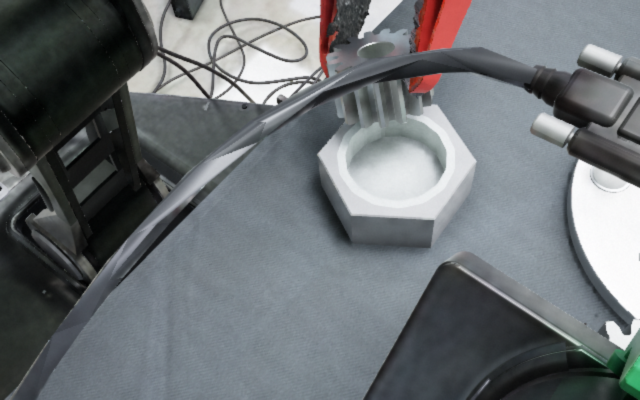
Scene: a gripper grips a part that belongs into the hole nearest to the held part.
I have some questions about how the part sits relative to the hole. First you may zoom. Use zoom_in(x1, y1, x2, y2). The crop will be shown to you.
zoom_in(290, 20, 520, 250)
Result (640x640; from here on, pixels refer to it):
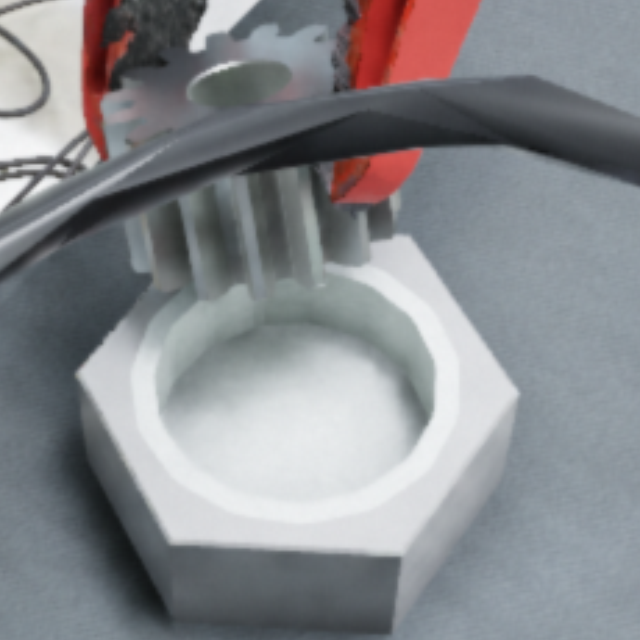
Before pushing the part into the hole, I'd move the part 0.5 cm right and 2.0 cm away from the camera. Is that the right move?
Not yet. That move goes the wrong way. Swing the part's tail end 9° right and 23° toward the camera, pivoting on its lower end. Shift the part 0.5 cm right and 2.0 cm toward the camera. Then guide it straight in.
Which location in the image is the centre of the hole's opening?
(294, 381)
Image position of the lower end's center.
(263, 232)
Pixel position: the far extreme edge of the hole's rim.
(296, 267)
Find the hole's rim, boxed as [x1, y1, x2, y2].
[155, 268, 435, 500]
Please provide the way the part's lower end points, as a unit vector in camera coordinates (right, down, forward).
[0.20, 0.80, 0.57]
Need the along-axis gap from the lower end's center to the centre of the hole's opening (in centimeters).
1.1
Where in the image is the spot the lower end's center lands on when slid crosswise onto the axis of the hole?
(296, 339)
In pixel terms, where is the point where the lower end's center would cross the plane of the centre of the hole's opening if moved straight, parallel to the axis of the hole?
(263, 276)
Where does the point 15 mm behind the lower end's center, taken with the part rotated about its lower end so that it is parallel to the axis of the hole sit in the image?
(264, 169)
